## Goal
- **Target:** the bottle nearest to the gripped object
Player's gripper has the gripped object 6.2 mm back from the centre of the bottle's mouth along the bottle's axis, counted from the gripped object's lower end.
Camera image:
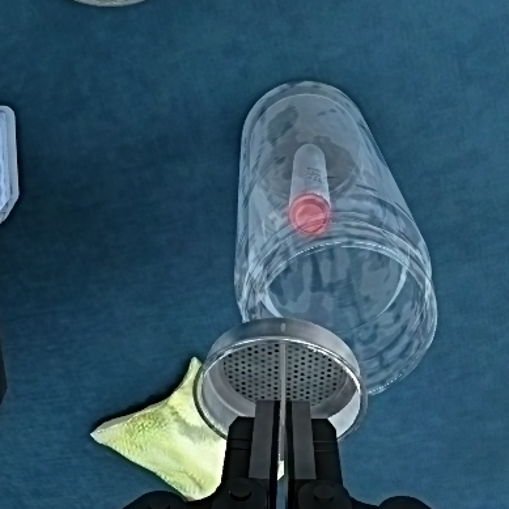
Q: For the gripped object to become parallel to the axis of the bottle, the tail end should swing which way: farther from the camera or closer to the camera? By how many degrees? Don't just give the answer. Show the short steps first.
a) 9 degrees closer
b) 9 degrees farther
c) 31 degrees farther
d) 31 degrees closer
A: Leading end at x=282, y=369
10 mm back along its center line: x=280, y=393
If it were straight, that would be at x=284, y=389
The difference has a component of 4.1 px farther from the camera
At about 2.71 px/mm, that's 4.1 / 2.71 = 1.5 mm
Its tail end leans asin(1.5 / 10) = 9° that way, so its leading end points closer to the camera
Final answer: a

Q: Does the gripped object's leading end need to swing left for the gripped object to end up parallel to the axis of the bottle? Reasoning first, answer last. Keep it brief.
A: Leading end at x=282, y=369
10 mm back along its center line: x=280, y=393
If it were straight, that would be at x=284, y=389
The difference has a component of 4.4 px left
At about 3.42 px/mm, that's 4.4 / 3.42 = 1.3 mm
Its tail end leans asin(1.3 / 10) = 7° that way, so its leading end points right
Final answer: Yes

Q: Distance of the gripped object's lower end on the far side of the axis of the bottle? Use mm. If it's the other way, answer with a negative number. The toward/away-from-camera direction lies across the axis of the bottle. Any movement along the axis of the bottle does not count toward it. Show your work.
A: Leading end at x=282, y=369, bottle at x=342, y=326
Gap along the axis ≈ 6.2 mm
Pushed straight in, it lands at x=282, y=358
Its miss has a component of 23.3 px farther from the camera
Scale that way ≈ 2.7 px/mm
Offset = 23.3 / 2.7 = 8.6 mm
Final answer: 8.6

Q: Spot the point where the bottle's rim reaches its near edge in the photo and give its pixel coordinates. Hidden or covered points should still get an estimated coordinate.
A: x=334, y=248

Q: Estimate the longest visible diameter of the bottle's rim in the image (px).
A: 176 px

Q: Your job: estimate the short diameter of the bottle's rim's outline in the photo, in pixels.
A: 145 px

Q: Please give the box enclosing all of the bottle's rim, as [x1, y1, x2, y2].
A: [254, 248, 428, 396]

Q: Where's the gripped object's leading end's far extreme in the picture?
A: x=292, y=417

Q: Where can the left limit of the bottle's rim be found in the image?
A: x=255, y=337

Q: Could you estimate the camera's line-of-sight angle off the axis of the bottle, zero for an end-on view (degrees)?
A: 33 degrees

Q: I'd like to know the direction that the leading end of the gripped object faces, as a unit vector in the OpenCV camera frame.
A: [0.06, -0.53, 0.85]
